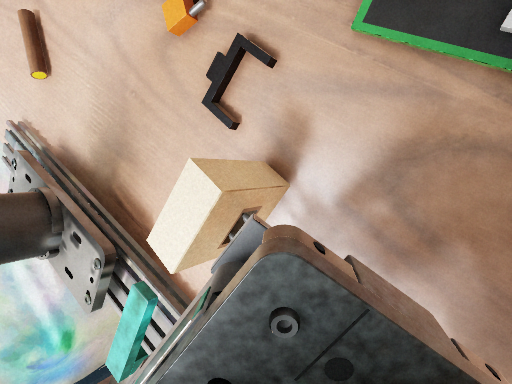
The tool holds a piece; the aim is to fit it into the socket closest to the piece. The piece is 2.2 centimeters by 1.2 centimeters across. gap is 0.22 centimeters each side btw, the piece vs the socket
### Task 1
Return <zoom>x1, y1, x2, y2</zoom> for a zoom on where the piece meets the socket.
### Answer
<zoom>180, 170, 280, 270</zoom>
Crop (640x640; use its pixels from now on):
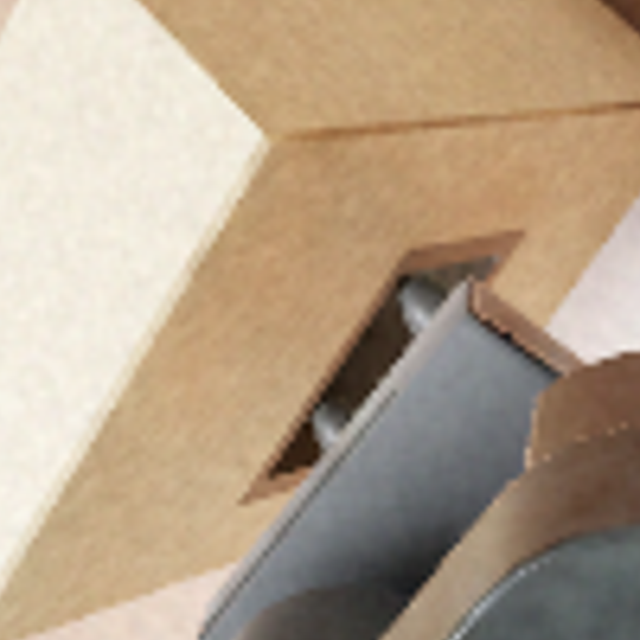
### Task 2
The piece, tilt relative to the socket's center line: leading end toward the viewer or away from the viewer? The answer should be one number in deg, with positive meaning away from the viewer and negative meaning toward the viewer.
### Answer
2
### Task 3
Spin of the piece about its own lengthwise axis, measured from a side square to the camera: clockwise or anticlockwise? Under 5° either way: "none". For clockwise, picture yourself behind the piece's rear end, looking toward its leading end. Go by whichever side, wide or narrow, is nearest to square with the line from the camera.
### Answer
anticlockwise
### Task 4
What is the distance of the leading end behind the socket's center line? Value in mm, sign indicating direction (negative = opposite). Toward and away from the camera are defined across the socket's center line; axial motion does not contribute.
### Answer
-9
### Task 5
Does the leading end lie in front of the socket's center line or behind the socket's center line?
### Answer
in front
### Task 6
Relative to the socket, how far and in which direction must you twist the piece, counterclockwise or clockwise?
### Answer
Twist it 6° counterclockwise.
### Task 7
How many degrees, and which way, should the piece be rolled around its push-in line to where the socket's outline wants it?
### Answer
6° counterclockwise.
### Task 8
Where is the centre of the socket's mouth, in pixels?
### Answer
(384, 366)
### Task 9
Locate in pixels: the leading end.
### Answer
(368, 349)
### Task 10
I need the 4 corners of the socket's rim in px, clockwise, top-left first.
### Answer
(401, 273), (503, 253), (369, 447), (263, 481)
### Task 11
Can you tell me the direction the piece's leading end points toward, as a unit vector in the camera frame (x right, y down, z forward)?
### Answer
[-0.65, -0.63, 0.43]
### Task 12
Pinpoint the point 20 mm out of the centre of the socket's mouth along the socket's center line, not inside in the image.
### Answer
(525, 518)
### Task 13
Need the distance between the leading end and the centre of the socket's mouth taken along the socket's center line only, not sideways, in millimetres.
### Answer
1
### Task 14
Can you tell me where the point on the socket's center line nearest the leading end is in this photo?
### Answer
(393, 375)
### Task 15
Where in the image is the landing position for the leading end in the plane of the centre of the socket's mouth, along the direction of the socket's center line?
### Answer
(359, 340)
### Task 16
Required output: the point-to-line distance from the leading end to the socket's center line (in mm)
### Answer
9
